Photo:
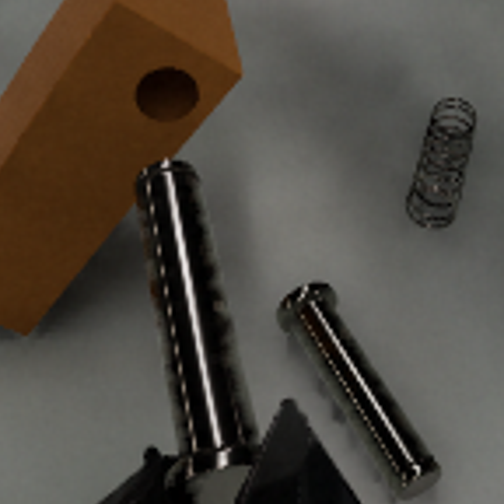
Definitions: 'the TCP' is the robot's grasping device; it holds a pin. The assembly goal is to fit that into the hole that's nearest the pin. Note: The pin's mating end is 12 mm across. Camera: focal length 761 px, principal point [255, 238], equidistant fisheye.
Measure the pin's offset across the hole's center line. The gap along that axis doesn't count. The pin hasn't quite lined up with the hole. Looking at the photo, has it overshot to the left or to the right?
It has overshot to the left.
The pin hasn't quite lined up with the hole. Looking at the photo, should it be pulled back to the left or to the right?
It should be pulled back to the right.
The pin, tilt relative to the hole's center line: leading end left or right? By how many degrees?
Left, 5°
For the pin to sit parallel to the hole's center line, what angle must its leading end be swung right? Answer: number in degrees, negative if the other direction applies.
5
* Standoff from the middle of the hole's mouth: 31.9 mm
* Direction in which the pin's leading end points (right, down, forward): [-0.21, -0.78, 0.59]
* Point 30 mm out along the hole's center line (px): [173, 181]
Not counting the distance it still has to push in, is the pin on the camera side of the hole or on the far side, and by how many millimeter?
On the camera side, 2.0 mm.
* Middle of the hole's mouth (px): [166, 95]
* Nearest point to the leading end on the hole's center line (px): [173, 188]
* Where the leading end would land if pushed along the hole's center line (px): [160, 87]
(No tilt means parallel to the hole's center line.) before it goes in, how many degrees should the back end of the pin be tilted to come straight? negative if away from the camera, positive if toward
+9°
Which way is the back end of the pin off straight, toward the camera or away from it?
Away from the camera, by 9°.
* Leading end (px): [166, 180]
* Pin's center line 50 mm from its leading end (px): [217, 436]
